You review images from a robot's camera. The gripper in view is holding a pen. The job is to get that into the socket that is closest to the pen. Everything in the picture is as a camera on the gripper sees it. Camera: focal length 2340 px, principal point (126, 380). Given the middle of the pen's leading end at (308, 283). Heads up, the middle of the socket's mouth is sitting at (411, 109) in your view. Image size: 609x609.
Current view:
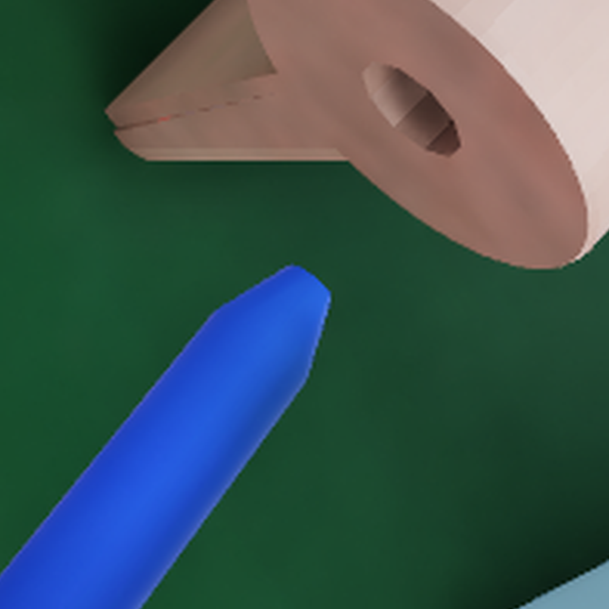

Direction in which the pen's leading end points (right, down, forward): [0.60, -0.76, 0.26]
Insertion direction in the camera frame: [0.67, -0.70, 0.23]
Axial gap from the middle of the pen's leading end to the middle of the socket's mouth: 13 mm
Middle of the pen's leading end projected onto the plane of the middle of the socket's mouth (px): (458, 123)
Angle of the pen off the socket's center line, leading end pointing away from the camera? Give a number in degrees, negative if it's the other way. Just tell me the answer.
+2
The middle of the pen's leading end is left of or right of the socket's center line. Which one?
Right
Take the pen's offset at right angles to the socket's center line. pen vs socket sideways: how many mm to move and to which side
3 mm, left
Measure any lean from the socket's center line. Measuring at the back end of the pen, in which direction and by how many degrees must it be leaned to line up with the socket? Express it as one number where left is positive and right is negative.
+5°
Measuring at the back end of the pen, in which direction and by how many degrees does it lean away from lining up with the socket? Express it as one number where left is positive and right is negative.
-5°
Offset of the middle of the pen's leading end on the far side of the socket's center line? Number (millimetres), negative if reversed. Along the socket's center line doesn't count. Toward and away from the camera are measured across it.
-3
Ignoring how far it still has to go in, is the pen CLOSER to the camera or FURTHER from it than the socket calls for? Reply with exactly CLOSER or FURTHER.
CLOSER
